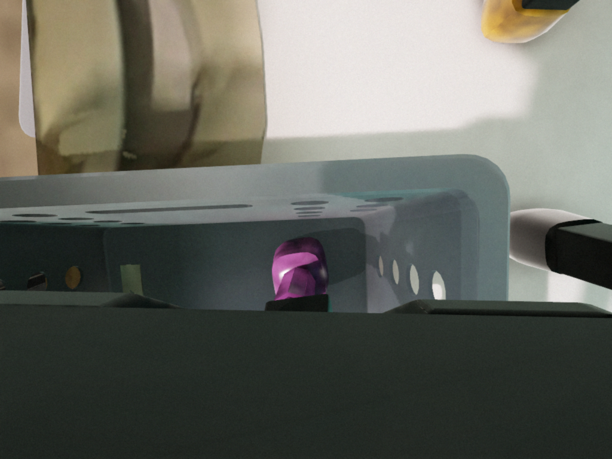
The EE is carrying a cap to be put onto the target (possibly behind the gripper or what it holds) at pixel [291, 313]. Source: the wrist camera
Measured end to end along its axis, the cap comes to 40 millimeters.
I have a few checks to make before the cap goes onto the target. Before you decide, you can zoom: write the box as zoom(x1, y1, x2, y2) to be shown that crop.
zoom(250, 240, 390, 380)
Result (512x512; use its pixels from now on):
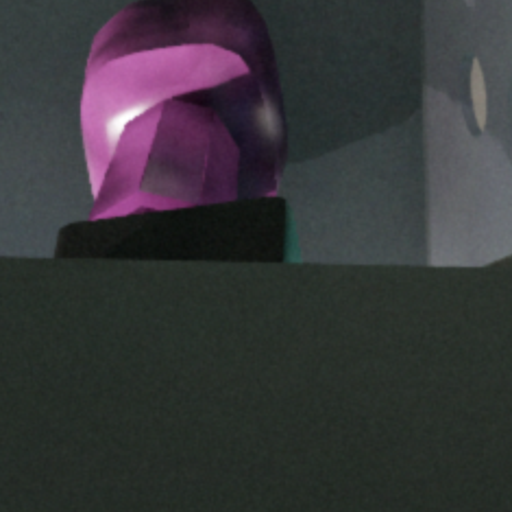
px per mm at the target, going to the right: 10.6
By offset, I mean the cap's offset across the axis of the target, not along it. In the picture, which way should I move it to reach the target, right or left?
left
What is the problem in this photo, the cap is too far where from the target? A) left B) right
B
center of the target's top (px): (152, 268)
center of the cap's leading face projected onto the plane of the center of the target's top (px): (199, 251)
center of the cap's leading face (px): (191, 315)
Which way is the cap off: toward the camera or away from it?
Toward the camera, 2.4 mm.
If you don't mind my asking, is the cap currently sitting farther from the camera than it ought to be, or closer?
closer
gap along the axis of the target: 15.5 mm
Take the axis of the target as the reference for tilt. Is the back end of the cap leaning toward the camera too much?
No
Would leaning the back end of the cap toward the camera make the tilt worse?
No
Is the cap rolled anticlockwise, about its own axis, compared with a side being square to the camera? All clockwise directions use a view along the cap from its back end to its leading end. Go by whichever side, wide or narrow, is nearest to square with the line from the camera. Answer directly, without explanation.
yes
